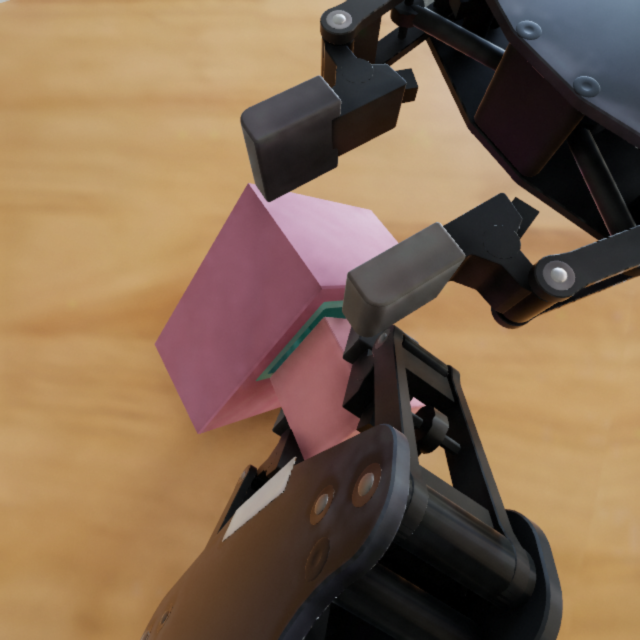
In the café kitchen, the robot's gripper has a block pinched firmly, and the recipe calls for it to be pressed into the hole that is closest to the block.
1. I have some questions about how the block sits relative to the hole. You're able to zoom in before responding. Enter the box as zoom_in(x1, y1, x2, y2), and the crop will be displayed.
zoom_in(210, 240, 430, 460)
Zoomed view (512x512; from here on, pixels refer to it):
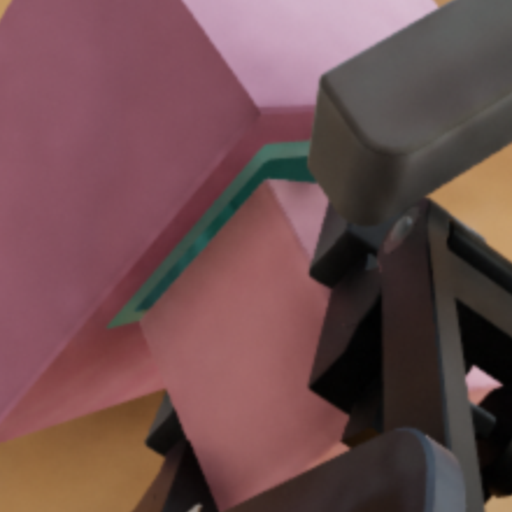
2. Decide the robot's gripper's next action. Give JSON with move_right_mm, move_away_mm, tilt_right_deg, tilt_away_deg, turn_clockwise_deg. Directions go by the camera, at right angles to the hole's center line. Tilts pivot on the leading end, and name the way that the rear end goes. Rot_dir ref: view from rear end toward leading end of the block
{"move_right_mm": 1.3, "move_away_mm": 2.4, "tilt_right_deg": 6, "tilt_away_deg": 9, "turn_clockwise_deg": 0}
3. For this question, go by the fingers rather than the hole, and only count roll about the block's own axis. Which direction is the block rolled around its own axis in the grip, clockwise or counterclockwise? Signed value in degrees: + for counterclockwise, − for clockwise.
-1.4
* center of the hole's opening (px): (274, 227)
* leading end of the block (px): (280, 254)
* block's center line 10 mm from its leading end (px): (313, 316)
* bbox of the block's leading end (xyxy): [135, 175, 420, 321]
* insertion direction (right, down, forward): [-0.52, -0.77, 0.36]
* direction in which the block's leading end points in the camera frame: [-0.41, -0.77, 0.49]
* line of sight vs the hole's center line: 71.6 deg
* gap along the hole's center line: 4.6 mm
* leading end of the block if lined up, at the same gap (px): (291, 253)
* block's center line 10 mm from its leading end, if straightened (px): (321, 315)
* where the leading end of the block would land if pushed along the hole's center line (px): (263, 228)
